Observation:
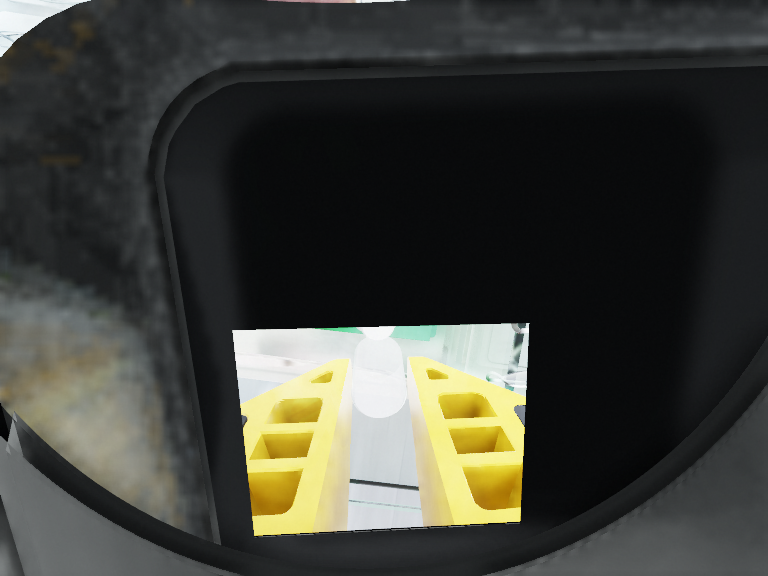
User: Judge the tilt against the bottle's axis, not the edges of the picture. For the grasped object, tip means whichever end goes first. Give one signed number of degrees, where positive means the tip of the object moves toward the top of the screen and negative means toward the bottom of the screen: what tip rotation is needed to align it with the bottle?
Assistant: -9.8

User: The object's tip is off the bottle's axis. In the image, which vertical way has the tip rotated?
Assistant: Up

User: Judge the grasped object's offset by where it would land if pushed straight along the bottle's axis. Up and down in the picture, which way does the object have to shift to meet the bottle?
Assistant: Up
